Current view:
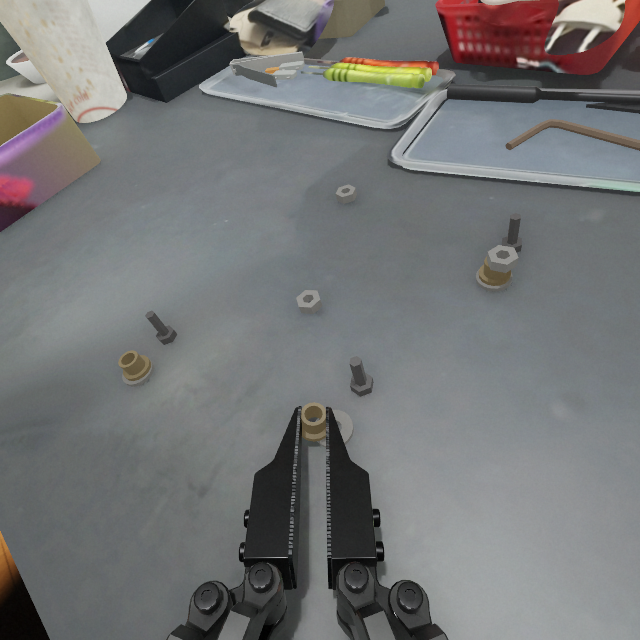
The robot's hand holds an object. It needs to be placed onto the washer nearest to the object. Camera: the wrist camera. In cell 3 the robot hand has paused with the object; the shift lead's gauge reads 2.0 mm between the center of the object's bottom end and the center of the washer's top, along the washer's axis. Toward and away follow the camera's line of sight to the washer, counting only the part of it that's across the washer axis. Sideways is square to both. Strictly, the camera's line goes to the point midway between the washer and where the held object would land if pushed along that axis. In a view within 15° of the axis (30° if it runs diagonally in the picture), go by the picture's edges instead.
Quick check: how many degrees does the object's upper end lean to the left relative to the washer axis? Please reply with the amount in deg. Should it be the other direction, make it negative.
-11

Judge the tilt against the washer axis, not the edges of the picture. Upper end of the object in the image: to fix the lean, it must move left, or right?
left

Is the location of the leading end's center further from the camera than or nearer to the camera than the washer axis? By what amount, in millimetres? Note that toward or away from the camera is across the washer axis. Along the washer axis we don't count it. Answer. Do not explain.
4 mm further

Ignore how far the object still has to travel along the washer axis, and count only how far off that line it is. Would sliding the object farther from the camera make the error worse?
Yes
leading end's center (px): [314, 425]
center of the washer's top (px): [333, 427]
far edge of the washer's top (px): [325, 411]
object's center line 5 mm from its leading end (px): [313, 418]
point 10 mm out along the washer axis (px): [327, 416]
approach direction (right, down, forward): [0.22, 0.63, 0.75]
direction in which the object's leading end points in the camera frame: [0.03, 0.66, 0.75]
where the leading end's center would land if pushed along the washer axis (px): [315, 427]
